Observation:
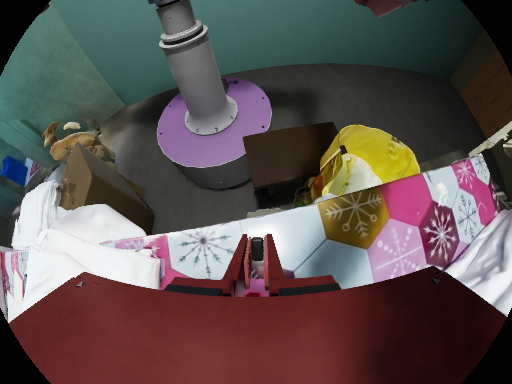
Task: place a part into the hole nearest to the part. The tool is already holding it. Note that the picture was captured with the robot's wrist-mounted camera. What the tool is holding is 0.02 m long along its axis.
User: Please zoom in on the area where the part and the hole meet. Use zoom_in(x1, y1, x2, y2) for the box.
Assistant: zoom_in(210, 230, 310, 330)
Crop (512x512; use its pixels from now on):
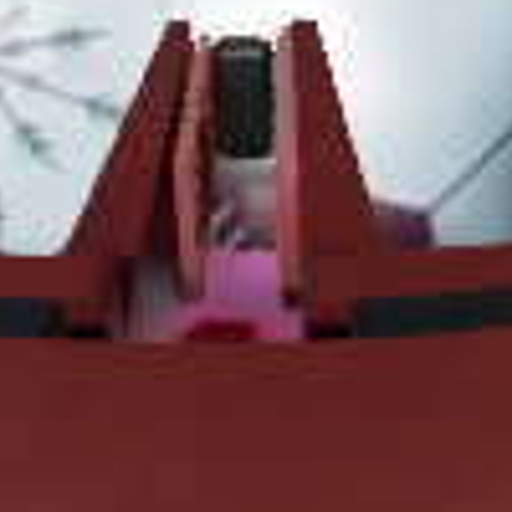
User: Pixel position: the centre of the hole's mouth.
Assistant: x=224, y=337
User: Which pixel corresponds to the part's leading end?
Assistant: x=246, y=156
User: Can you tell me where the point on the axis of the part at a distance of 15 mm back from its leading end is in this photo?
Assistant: x=242, y=67
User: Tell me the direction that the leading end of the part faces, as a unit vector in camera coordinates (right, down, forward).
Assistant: [0.04, 0.99, 0.11]
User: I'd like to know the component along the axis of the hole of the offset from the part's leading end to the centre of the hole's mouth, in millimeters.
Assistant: 37 mm
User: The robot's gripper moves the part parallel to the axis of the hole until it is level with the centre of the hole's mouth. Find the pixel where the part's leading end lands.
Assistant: x=254, y=348
